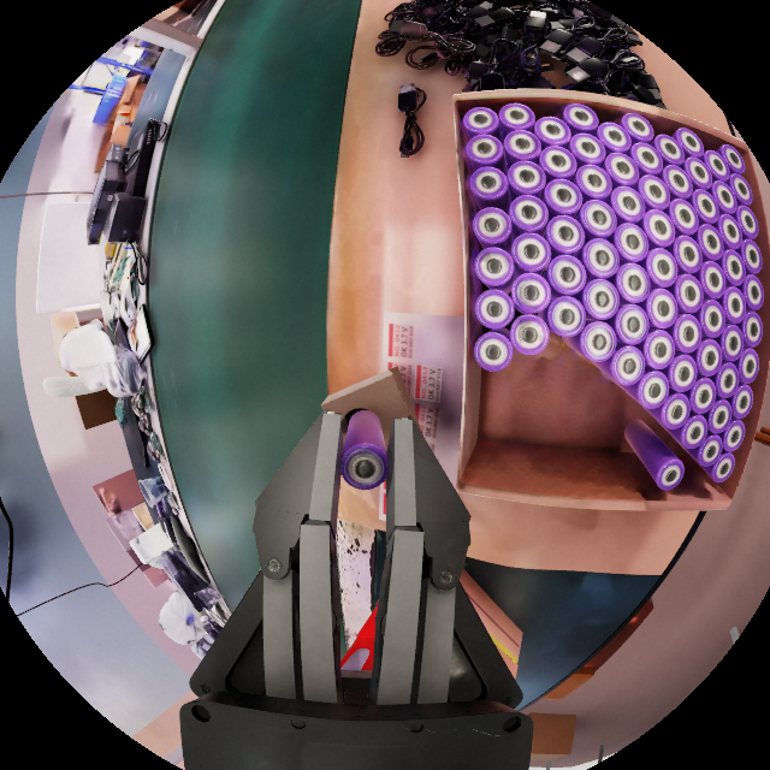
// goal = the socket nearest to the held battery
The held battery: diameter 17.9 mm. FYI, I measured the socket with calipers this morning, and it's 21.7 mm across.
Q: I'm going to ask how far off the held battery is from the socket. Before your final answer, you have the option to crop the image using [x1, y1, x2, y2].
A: [310, 380, 440, 510]
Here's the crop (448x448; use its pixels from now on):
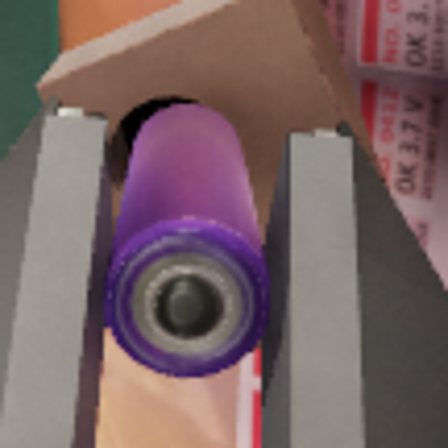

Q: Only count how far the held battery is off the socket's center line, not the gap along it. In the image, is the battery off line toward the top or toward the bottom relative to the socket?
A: Toward the top

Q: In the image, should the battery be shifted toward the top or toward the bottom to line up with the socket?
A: Toward the bottom

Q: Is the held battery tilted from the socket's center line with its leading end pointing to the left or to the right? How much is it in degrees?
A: 0°

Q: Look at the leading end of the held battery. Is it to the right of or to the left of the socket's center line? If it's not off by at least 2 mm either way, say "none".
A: right

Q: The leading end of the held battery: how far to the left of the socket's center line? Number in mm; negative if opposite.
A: -3

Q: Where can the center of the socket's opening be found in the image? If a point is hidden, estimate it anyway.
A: (171, 159)

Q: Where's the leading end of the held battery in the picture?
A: (187, 155)

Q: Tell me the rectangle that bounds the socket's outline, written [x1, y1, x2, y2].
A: [107, 96, 235, 219]

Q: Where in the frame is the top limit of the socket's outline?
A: (170, 96)

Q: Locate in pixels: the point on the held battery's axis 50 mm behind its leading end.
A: (186, 259)

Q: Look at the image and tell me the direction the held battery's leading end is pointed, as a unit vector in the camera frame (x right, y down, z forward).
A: [-0.06, -0.11, 0.99]

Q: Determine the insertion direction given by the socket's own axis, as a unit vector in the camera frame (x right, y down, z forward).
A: [-0.06, -0.12, 0.99]

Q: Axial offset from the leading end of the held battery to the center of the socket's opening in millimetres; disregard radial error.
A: Unclear when looking along the axis: about 0 to 18 mm. A look from the side would help.

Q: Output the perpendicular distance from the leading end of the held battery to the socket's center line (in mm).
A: 3 mm
